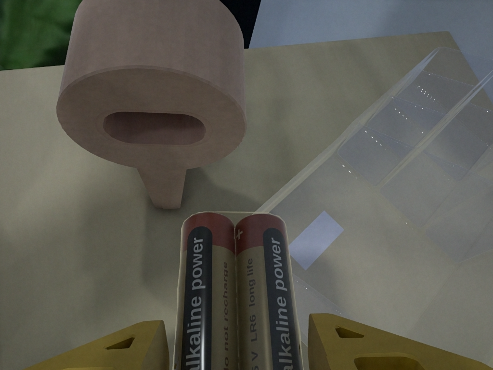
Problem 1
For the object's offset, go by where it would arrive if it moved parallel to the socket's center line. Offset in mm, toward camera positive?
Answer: 11.2 mm
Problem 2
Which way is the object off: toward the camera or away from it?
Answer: Toward the camera, 11.2 mm.
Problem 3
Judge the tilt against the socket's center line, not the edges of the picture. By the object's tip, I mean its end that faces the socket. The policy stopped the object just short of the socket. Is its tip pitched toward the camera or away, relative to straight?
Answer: Its tip is pitched away from the camera.
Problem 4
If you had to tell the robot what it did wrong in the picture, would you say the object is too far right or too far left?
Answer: I'd say it's too far right.
